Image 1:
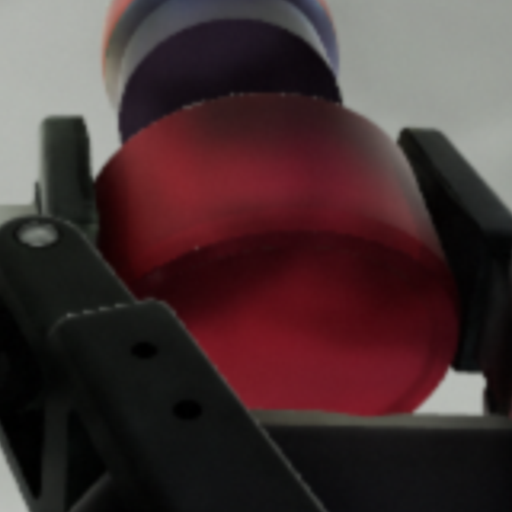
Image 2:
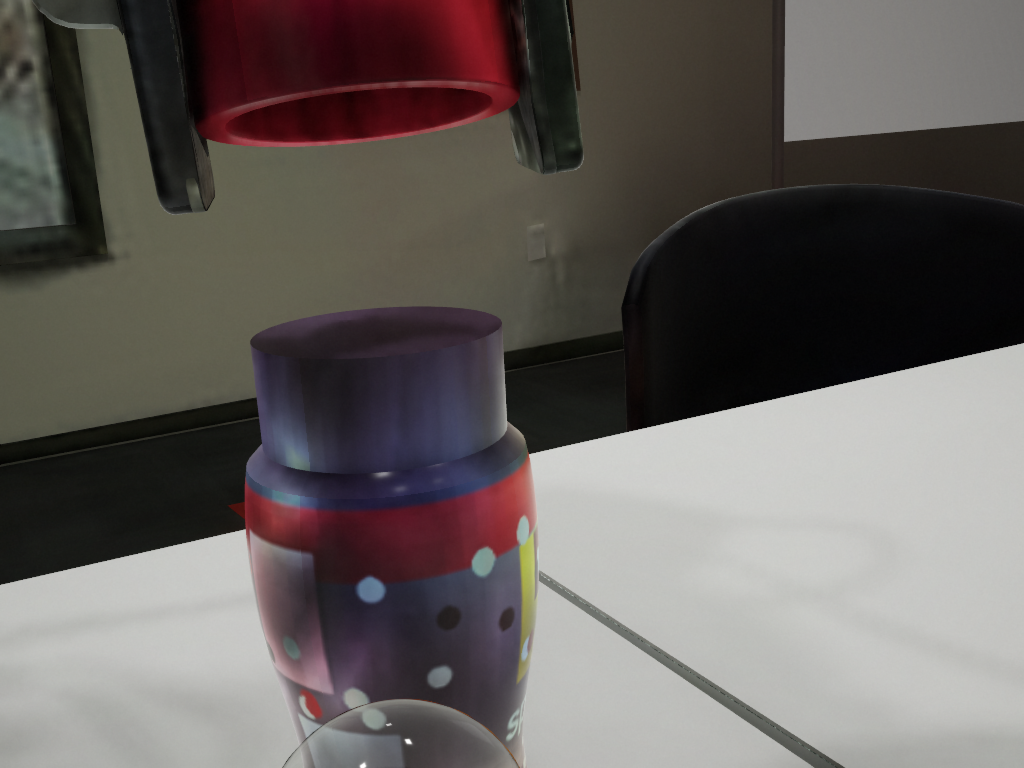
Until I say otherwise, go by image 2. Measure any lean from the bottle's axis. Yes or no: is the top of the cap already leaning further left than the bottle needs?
yes
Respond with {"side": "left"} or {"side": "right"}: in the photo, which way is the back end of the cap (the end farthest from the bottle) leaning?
{"side": "left"}
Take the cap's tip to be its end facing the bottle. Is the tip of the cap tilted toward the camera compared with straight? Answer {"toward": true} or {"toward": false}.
{"toward": true}
